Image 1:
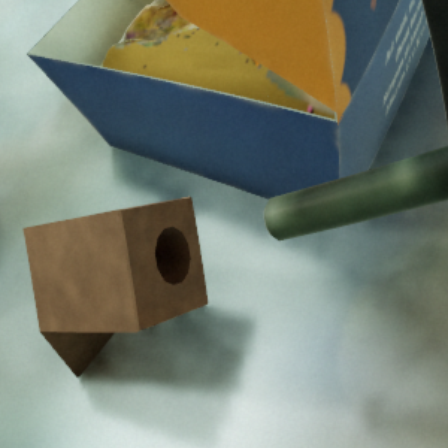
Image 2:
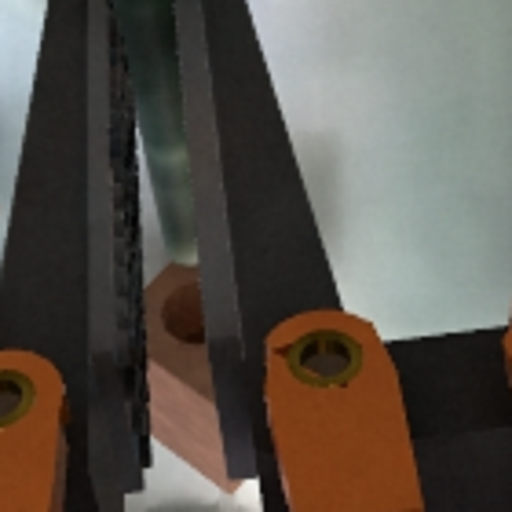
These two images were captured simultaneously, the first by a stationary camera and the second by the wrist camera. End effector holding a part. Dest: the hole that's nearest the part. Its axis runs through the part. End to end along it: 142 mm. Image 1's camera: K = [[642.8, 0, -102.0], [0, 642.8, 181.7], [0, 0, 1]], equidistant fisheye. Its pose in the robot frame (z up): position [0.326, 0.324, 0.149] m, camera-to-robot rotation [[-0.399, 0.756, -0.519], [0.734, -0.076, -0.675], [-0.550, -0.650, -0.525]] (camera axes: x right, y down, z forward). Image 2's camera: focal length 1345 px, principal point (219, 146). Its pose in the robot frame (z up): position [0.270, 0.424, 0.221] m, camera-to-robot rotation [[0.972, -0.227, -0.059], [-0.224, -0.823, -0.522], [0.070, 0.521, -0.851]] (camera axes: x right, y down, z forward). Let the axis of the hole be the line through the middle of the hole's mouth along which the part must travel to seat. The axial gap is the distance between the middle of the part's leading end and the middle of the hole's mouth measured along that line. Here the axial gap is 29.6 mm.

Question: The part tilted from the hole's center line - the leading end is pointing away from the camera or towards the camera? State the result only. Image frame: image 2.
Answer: Away
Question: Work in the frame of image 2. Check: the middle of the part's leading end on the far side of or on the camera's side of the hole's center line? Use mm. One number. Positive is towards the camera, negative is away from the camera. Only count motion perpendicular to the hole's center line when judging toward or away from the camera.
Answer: +7.1
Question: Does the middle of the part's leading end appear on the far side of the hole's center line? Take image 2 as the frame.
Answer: No
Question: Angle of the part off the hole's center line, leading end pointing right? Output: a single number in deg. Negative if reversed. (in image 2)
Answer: +1
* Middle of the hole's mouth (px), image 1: (173, 255)
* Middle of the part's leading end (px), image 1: (272, 219)
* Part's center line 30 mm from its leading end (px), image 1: (416, 181)
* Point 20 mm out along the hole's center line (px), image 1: (248, 245)
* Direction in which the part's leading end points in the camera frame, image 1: [-0.43, 0.23, 0.87]
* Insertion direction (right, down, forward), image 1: [-0.47, 0.18, 0.87]
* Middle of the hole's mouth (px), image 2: (198, 312)
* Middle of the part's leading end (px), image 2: (190, 246)
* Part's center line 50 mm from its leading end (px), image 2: (152, 35)
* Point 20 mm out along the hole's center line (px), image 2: (189, 246)
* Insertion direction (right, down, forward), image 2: [0.06, 0.64, 0.76]
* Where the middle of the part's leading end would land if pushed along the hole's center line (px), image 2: (204, 347)
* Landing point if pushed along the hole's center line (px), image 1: (155, 238)
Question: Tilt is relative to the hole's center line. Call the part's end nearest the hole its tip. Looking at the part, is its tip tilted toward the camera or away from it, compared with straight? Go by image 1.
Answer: away
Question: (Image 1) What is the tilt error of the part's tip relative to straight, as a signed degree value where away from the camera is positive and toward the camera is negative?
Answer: +2°
